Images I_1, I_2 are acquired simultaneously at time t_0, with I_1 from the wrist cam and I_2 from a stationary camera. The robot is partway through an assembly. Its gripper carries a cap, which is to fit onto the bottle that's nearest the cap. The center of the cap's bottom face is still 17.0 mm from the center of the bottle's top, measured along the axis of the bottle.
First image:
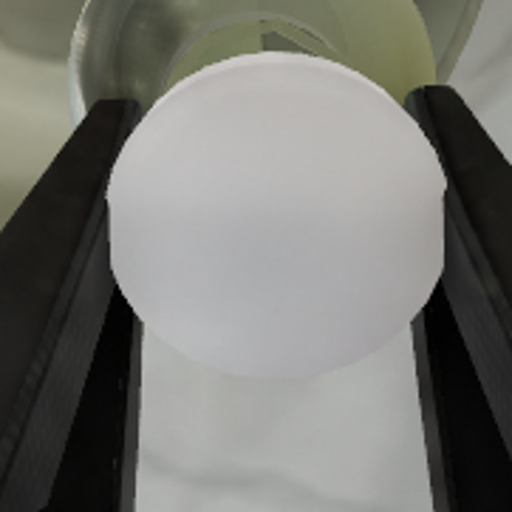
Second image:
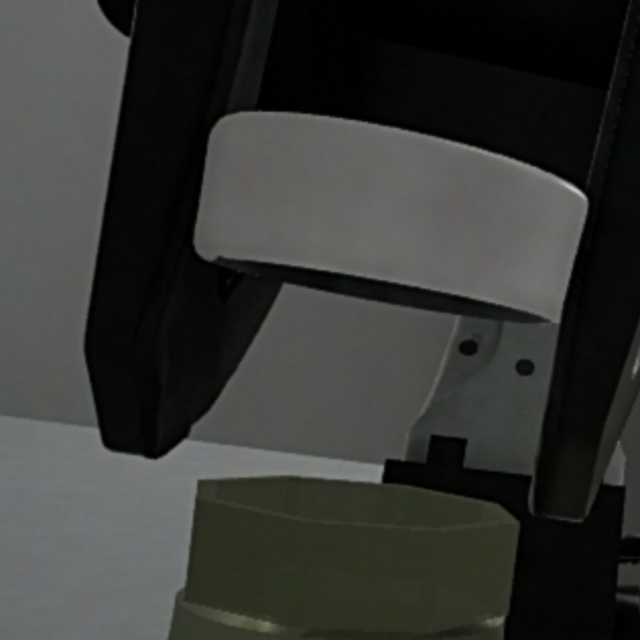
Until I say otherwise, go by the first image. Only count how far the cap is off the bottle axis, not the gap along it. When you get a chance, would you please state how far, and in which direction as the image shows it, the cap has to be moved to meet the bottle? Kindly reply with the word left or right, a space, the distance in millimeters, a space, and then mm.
left 0.7 mm

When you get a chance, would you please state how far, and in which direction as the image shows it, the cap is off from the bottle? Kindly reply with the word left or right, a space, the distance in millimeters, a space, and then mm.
right 0.7 mm

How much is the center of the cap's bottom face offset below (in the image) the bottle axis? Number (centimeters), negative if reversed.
0.61

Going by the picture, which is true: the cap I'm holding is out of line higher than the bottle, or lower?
lower

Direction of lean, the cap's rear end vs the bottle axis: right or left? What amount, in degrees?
Left, 2°

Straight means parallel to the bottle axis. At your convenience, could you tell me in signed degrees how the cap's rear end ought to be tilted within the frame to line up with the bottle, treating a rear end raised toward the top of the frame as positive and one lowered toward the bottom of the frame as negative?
+4°
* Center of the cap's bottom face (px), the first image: [276, 200]
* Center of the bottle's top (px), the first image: [263, 124]
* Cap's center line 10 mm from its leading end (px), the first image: [278, 228]
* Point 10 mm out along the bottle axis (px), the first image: [266, 134]
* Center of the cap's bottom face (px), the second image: [388, 294]
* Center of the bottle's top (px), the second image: [360, 500]
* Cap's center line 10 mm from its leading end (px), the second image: [408, 180]
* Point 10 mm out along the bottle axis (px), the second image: [375, 380]
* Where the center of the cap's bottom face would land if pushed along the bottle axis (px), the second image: [364, 490]
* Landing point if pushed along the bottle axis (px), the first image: [268, 173]
